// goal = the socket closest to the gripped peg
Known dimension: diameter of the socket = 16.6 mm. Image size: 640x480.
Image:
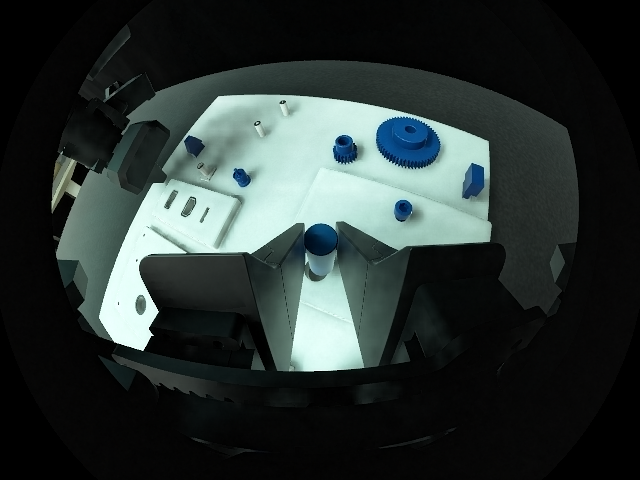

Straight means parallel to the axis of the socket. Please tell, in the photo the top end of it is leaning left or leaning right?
right
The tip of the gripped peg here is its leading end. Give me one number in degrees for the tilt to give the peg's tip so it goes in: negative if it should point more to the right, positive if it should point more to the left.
-9°
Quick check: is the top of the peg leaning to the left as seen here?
No.
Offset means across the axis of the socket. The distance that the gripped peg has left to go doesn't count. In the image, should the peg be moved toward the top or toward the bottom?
Bottom
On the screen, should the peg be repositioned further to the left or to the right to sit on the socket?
It should be repositioned further to the left.
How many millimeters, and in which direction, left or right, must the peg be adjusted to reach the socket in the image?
5.1 mm, left
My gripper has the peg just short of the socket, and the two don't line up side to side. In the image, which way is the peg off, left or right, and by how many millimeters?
Right, 5.1 mm
